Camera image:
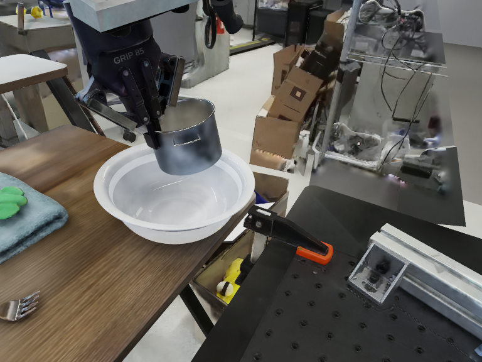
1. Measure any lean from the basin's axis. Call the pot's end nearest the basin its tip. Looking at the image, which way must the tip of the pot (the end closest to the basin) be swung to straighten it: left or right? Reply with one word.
left

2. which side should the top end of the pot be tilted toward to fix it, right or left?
right

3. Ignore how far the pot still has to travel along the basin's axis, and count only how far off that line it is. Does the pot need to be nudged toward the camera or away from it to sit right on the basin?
Toward it

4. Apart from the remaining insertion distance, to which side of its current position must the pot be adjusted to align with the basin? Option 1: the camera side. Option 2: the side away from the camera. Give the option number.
1

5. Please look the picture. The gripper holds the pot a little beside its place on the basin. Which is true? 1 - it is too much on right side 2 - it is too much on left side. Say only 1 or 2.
1

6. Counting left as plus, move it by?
16.6 mm

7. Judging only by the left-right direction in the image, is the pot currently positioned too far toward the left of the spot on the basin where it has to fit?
No
